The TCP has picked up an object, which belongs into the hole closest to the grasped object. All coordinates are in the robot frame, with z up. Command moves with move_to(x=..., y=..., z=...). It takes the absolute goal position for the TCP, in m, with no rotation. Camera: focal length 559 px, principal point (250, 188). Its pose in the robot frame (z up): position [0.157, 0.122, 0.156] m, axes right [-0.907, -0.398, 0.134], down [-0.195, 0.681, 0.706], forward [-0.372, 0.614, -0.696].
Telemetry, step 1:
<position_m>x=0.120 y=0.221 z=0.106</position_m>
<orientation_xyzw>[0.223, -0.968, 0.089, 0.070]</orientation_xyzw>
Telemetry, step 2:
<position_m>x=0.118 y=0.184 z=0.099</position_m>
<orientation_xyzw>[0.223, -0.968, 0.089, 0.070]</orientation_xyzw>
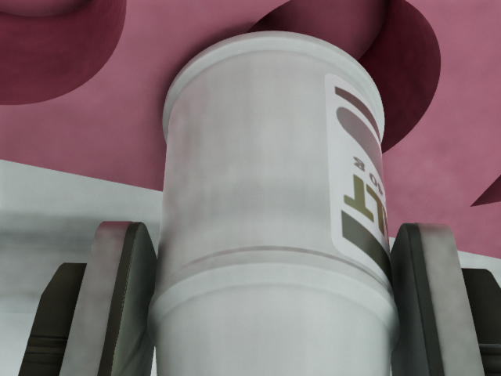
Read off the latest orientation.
[0.223, -0.968, 0.089, 0.070]
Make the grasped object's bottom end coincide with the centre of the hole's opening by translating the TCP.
move_to(x=0.107, y=0.176, z=0.094)
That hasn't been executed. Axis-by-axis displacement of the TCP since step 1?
x=-0.002 y=-0.037 z=-0.007
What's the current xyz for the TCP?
x=0.118 y=0.184 z=0.099
